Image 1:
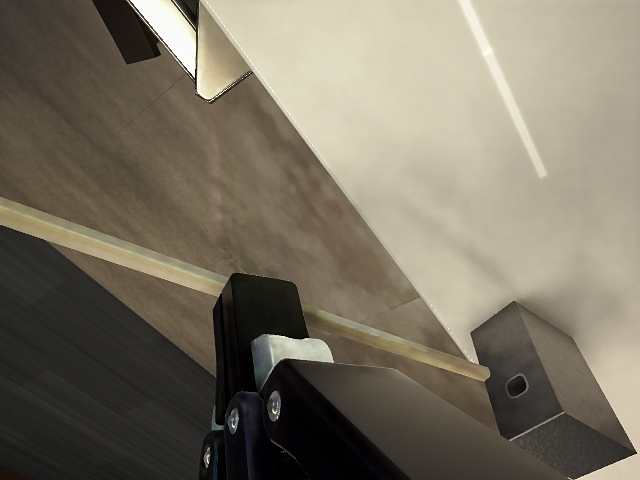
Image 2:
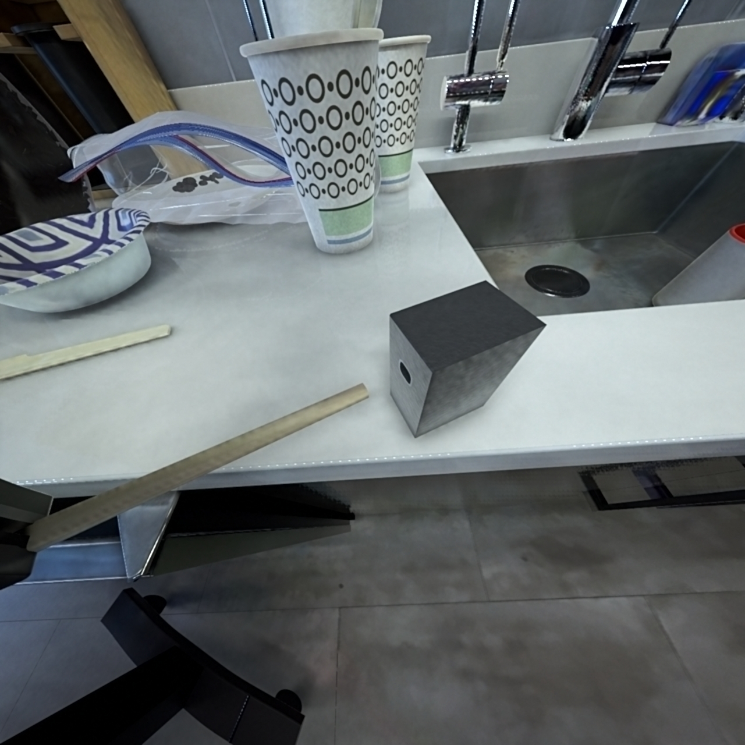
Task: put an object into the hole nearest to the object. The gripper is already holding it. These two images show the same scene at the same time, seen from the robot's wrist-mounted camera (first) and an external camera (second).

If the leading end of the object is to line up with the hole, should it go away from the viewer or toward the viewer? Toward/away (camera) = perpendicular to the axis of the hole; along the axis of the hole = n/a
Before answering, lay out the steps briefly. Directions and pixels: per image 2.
Image 2: leading end at (365, 390), hole at (405, 372)
Image 1: leading end at (484, 374), hole at (516, 386)
Let g be the gap along the axis, d the offset away from image 2's camera, and s the offset downward in image 2
s ≈ 0.4 mm
In image 2 it looks 15.0 mm out along the axis: 0.95 g + 0.31 d = 15.0
In image 1 it looks 1.9 mm across the axis (down is positive): -0.92 d + 0.39 s = 1.9
Solving: g = 16.4 mm, d = -1.9 mm
Answer: away
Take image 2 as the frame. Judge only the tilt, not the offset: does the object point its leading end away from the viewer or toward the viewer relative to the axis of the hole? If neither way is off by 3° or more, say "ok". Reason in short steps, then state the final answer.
If it were straight, the object would be seen about 83° from end-on
It's seen about 75° from end-on
Its rear end leans 83 - 75 = 8° toward the viewer, so its leading end points away from the viewer
Answer: away
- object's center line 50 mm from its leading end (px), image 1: (374, 336)
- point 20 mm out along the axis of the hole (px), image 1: (479, 365)
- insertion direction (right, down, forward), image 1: [0.83, 0.49, 0.26]
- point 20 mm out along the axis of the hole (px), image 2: (355, 393)
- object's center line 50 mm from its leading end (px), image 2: (204, 459)
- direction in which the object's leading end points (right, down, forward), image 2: [0.88, -0.36, 0.32]
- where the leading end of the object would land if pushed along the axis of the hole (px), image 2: (407, 373)
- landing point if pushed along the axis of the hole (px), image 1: (515, 391)
